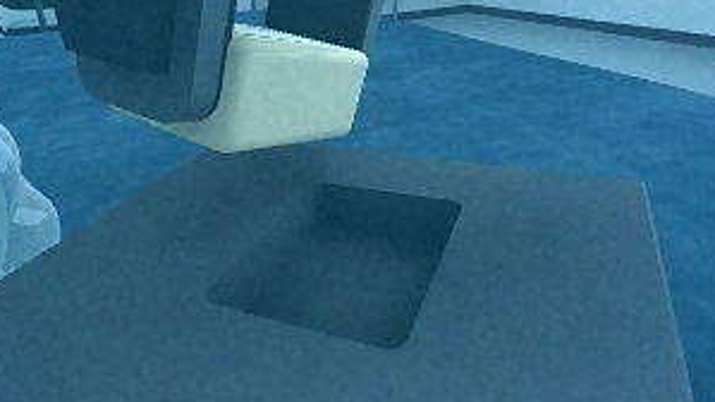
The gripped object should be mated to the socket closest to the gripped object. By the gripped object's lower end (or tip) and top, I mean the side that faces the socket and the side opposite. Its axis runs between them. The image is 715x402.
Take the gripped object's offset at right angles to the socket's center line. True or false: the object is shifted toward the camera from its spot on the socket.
False

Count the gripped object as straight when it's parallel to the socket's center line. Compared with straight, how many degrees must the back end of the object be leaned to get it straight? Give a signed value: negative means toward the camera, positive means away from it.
-6°

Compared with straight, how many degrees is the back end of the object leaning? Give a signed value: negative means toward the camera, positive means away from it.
+6°

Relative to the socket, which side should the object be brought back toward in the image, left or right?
Right

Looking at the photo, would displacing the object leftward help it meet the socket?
No

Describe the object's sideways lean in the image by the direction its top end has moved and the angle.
Right, 15°

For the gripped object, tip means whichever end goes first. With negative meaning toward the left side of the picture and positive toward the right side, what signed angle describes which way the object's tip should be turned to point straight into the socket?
+15°

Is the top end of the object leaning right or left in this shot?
Right.
